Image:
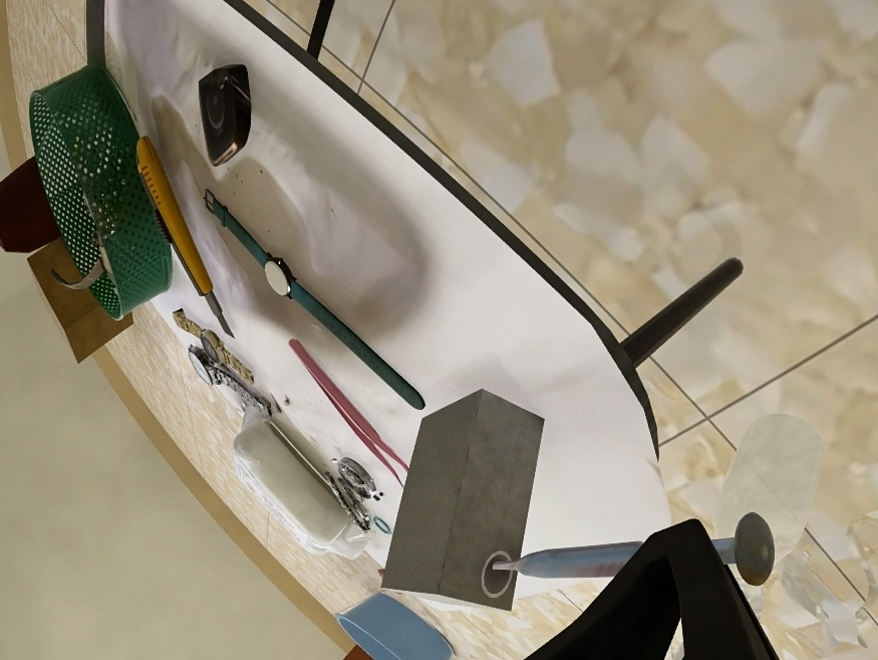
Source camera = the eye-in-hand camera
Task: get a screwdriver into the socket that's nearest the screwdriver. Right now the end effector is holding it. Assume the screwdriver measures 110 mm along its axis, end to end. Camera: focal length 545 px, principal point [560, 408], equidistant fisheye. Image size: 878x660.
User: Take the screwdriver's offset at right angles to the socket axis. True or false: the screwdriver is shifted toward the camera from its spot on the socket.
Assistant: True

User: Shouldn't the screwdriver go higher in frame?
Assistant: No
